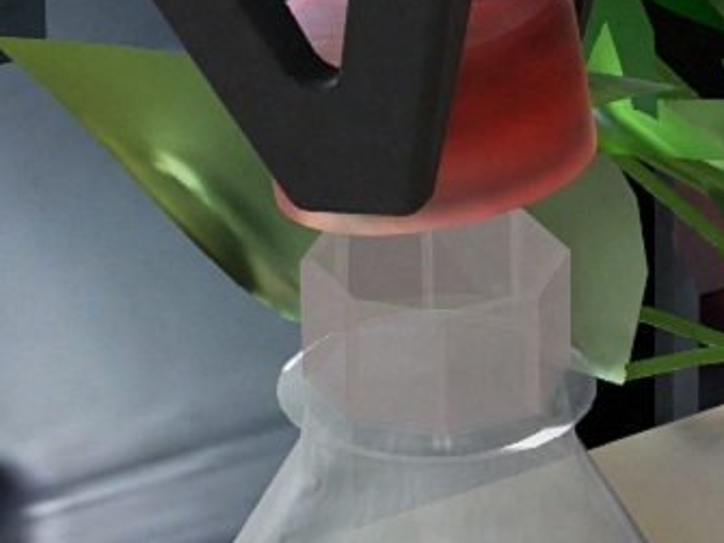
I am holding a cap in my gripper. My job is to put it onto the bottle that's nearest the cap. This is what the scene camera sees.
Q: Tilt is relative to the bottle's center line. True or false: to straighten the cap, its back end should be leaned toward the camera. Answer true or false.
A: true
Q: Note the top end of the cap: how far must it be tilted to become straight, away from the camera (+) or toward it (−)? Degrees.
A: -4°
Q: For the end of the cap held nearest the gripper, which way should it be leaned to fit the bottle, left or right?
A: right
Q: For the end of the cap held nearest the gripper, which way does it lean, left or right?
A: left
